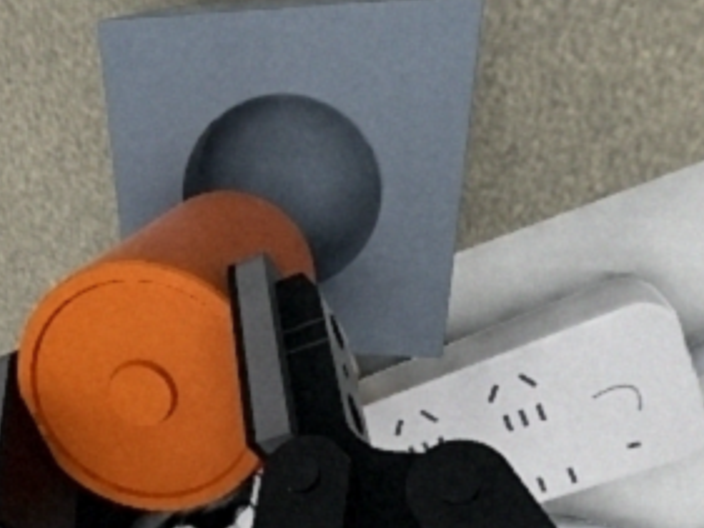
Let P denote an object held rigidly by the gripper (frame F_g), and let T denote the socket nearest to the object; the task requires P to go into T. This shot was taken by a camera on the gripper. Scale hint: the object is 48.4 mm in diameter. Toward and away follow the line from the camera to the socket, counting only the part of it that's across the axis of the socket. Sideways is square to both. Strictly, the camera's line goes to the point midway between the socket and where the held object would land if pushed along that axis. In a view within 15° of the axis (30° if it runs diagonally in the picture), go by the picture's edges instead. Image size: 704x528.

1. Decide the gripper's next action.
Swing the object's rear end 3 degrees right and 6 degrees away from the camera, pivoting on its leading end. Shift the object 3.5 mm right and 24.8 mm towards the camera. Then slide it straight in.
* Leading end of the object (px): (226, 278)
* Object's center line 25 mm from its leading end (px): (207, 304)
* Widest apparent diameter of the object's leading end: 174 px
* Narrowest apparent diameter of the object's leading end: 166 px
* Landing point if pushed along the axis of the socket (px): (230, 271)
